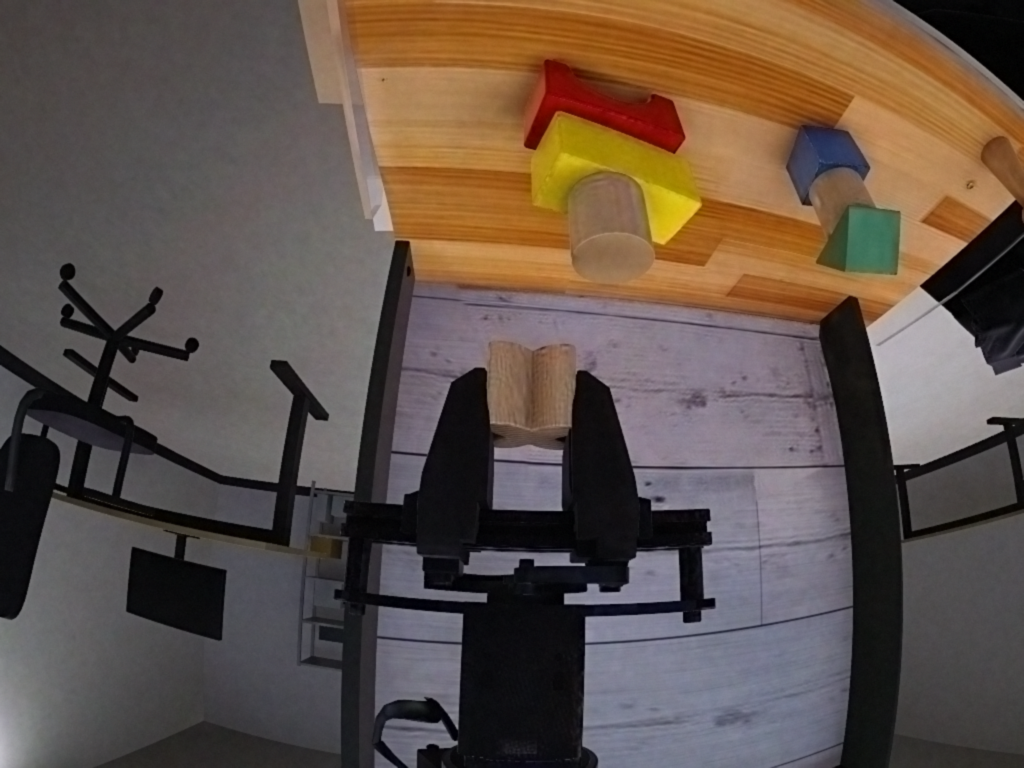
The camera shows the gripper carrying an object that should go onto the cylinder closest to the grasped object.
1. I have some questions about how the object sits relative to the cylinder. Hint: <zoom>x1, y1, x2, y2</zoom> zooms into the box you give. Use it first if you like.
<zoom>370, 160, 720, 510</zoom>
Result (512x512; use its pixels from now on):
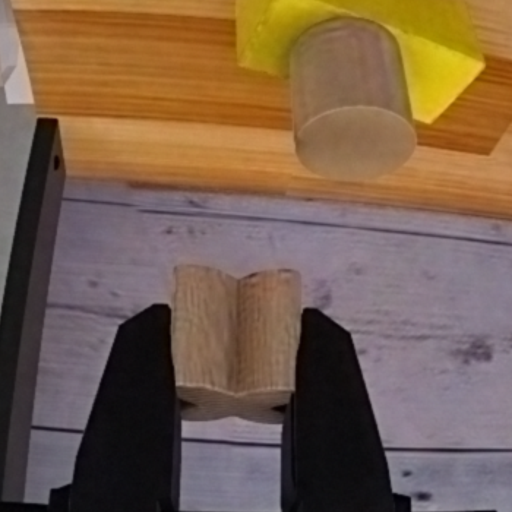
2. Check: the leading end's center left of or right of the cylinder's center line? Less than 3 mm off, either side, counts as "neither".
Left
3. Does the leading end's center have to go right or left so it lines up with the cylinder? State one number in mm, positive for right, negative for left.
27
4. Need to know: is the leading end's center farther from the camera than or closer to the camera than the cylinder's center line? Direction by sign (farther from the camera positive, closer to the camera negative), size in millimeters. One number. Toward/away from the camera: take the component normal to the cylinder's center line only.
2
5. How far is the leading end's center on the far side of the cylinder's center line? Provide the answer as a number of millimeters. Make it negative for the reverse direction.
2
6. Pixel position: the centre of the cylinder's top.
[355, 147]
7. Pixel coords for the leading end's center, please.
[236, 293]
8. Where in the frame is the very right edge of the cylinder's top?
[417, 146]
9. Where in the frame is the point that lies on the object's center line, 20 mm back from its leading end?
[233, 384]
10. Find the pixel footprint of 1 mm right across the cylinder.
4.3
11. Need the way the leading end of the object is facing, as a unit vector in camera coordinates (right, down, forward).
[0.04, -0.92, 0.38]
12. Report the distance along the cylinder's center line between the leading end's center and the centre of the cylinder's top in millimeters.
36 mm
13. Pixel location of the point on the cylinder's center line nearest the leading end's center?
[367, 285]
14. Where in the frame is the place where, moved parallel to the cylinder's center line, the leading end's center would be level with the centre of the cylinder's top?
[238, 157]
